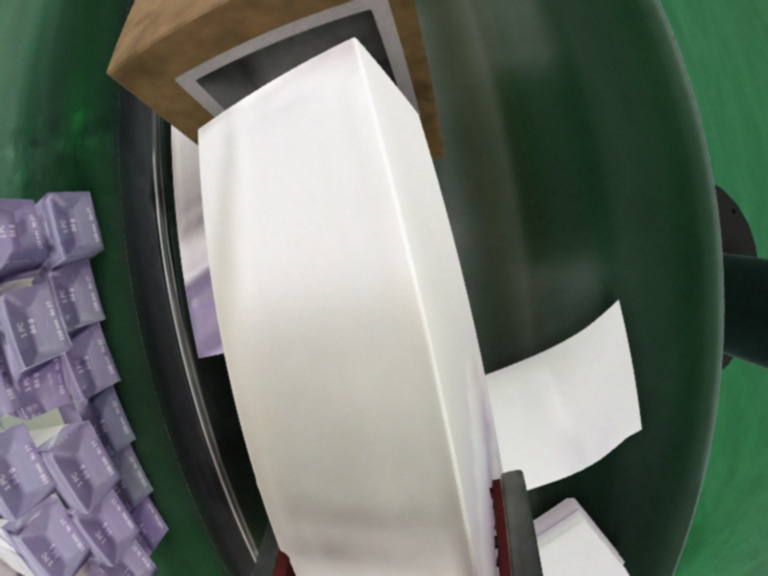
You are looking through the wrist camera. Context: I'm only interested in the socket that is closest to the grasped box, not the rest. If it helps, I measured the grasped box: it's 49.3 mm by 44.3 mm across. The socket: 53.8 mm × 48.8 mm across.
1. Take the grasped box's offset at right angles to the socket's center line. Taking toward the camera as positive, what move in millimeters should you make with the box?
-5.8 mm

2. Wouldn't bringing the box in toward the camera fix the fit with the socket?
No

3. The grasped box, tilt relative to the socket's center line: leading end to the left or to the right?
left

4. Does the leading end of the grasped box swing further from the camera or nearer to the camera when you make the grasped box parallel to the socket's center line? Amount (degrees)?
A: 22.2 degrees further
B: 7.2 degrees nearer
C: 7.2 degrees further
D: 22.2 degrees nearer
C

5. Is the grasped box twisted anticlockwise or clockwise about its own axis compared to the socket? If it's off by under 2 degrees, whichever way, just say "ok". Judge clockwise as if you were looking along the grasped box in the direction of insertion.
anticlockwise

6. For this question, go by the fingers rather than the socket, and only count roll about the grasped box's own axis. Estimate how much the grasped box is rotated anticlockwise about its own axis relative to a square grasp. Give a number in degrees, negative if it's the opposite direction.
8.8

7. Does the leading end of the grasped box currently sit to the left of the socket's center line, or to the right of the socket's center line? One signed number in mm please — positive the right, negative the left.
0.6

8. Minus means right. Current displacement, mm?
-0.6 mm

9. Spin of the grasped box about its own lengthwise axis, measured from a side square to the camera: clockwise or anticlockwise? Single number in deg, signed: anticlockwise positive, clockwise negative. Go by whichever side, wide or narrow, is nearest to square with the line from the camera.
27.5
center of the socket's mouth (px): (309, 93)
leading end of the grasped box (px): (314, 117)
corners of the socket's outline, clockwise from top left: (195, 80), (371, 8), (405, 112), (270, 155)
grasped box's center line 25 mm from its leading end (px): (329, 196)
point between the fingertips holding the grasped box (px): (398, 507)
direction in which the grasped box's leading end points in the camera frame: [-0.22, -0.97, 0.10]
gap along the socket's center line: 15.5 mm
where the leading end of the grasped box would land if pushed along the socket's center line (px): (310, 80)
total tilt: 7.9 degrees
